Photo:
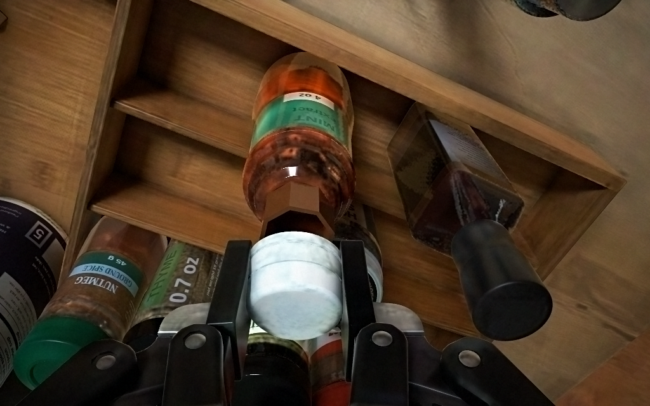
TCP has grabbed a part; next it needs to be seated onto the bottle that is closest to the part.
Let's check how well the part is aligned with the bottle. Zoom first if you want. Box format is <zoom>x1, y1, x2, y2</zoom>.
<zoom>210, 160, 390, 340</zoom>
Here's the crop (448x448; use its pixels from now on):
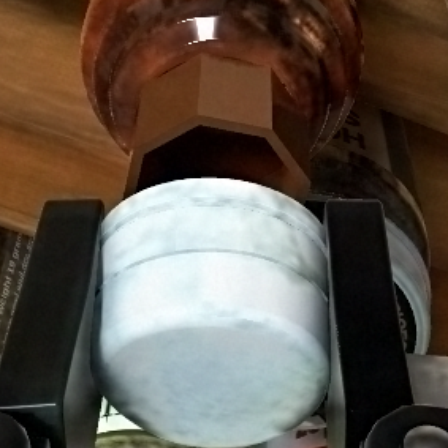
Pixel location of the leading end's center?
[214, 254]
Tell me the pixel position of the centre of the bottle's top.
[215, 195]
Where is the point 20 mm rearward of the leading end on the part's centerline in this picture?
[209, 391]
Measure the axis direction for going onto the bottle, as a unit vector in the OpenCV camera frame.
[-0.02, -0.51, 0.86]
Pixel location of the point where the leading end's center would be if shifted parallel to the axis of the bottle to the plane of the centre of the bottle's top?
[215, 221]
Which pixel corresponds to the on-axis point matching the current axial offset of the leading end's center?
[213, 228]
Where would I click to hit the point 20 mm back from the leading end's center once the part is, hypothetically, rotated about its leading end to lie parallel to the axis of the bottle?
[208, 365]
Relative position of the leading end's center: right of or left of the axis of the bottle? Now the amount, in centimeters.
0.0 cm
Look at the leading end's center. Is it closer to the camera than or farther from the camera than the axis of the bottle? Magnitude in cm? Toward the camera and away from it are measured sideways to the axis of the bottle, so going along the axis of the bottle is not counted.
Farther, 0.4 cm
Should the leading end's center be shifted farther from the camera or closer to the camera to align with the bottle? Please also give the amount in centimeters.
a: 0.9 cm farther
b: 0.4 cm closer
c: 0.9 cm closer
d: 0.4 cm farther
b
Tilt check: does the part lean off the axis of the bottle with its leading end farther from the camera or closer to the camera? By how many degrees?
Closer, 12.7°
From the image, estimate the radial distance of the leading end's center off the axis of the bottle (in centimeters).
0.4 cm
